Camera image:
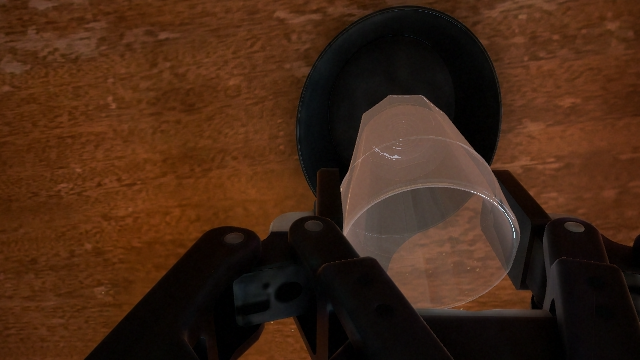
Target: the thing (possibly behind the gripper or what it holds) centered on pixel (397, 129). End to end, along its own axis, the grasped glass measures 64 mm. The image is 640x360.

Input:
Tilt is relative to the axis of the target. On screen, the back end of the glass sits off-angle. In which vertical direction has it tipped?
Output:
Down
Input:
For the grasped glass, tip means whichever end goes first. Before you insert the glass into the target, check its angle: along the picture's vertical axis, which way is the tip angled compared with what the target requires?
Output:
Up
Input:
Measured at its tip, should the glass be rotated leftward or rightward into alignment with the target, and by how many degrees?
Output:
Rightward, 4°
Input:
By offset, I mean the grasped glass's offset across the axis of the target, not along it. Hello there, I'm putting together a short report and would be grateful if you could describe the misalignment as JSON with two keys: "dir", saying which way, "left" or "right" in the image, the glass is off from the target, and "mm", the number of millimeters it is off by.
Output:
{"dir": "right", "mm": 0.8}
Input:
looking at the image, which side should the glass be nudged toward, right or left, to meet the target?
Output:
left
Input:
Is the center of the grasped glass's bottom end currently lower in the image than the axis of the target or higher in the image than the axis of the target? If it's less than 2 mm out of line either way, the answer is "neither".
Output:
neither
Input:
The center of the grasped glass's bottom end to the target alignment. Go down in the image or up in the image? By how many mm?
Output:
down, 1.4 mm
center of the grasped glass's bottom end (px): (401, 132)
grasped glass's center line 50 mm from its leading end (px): (420, 221)
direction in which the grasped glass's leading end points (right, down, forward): [0.02, -0.60, 0.80]
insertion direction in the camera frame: [0.09, -0.30, 0.95]
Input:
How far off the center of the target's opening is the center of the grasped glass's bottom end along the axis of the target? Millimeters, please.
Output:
Can't tell exactly when looking along the axis: probably 4 to 25 mm. A side view would settle it.
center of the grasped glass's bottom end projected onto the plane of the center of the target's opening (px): (399, 125)
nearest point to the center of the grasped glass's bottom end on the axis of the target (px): (399, 135)
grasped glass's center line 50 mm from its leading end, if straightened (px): (411, 169)
